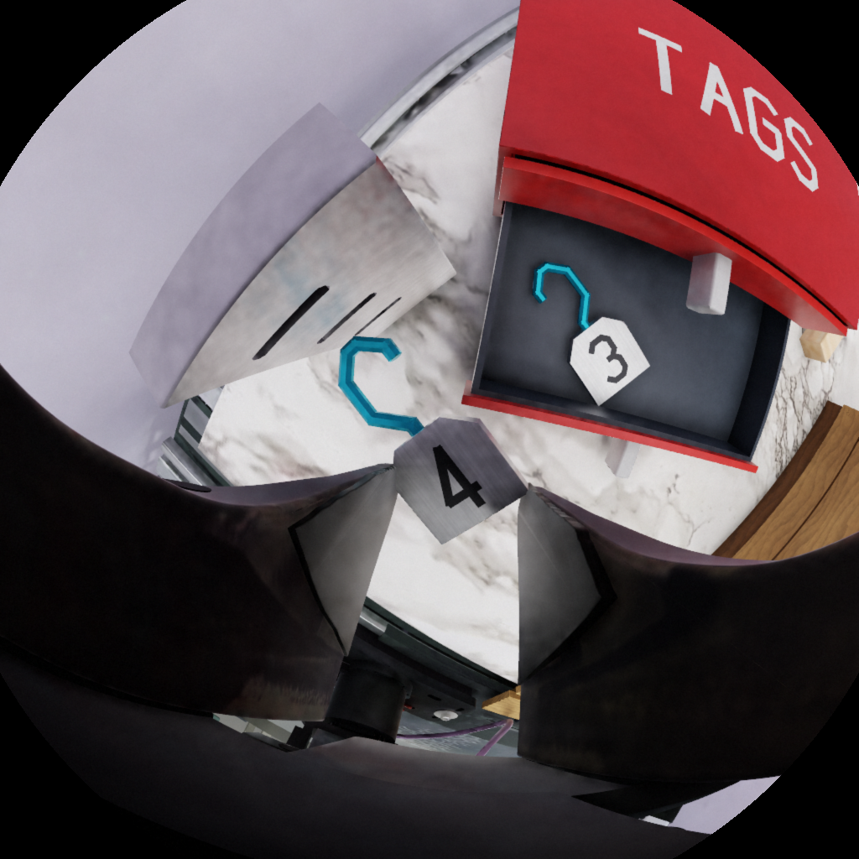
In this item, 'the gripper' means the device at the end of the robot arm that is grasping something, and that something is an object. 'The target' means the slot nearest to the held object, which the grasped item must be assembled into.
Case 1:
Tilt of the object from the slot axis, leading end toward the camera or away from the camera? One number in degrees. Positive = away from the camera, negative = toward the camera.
8
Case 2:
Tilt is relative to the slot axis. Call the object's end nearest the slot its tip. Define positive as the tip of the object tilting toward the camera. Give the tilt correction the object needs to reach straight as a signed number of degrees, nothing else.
8
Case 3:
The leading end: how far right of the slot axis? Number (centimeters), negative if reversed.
-0.4
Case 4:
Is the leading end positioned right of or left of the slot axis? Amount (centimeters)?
0.4 cm left
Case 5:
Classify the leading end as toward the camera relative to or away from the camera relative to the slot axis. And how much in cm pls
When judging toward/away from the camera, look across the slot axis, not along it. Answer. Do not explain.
0.7 cm away
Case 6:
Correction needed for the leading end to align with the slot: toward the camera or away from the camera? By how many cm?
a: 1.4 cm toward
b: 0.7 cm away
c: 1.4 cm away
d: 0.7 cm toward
d
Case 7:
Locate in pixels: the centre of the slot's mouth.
[345, 318]
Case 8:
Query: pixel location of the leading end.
[348, 342]
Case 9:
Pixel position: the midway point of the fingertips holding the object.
[462, 465]
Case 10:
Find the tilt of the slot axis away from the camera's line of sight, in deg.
77
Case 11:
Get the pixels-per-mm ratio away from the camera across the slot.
0.7
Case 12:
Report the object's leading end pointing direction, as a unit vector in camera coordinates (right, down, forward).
[-0.62, -0.79, -0.05]
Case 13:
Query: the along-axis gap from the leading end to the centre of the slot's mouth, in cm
0.5
